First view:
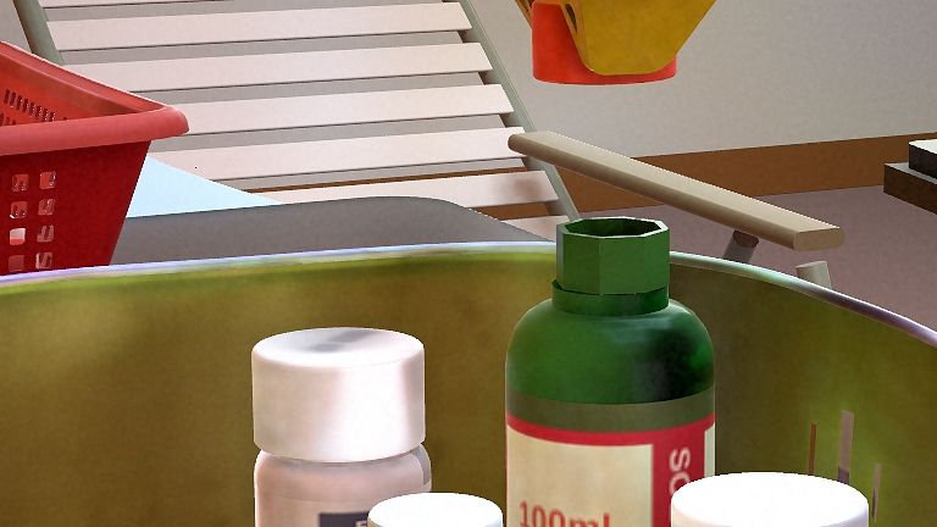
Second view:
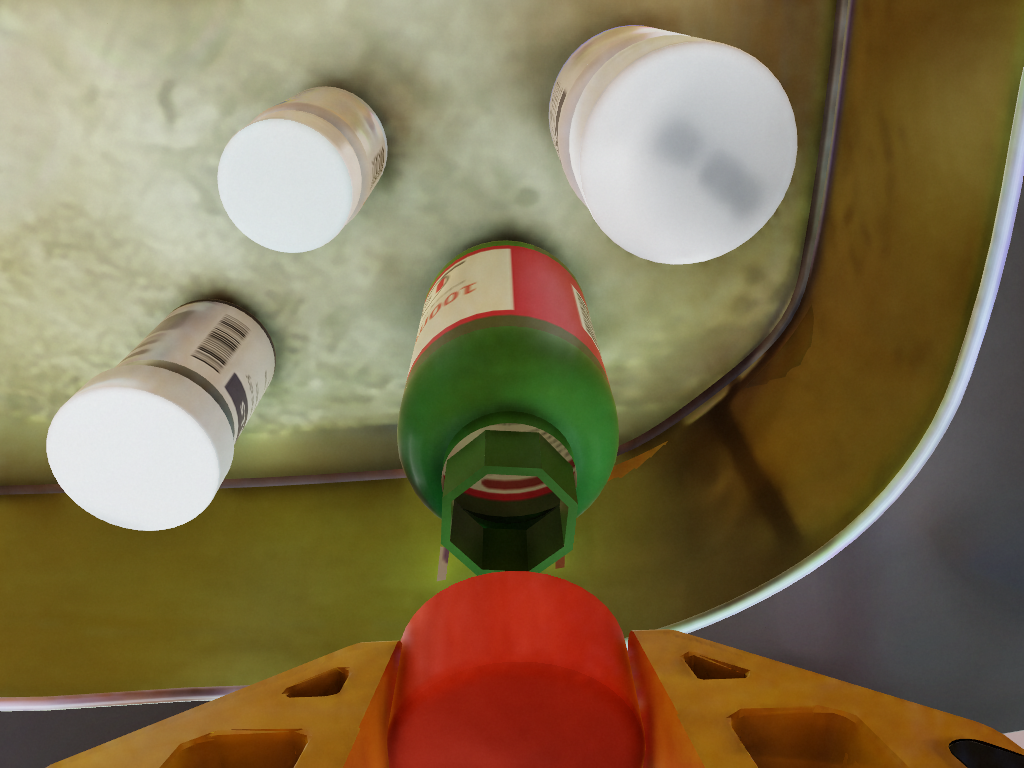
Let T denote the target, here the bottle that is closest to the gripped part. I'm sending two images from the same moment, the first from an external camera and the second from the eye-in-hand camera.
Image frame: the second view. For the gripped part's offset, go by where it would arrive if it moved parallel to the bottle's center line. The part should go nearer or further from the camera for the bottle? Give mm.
Further, 1.5 mm.
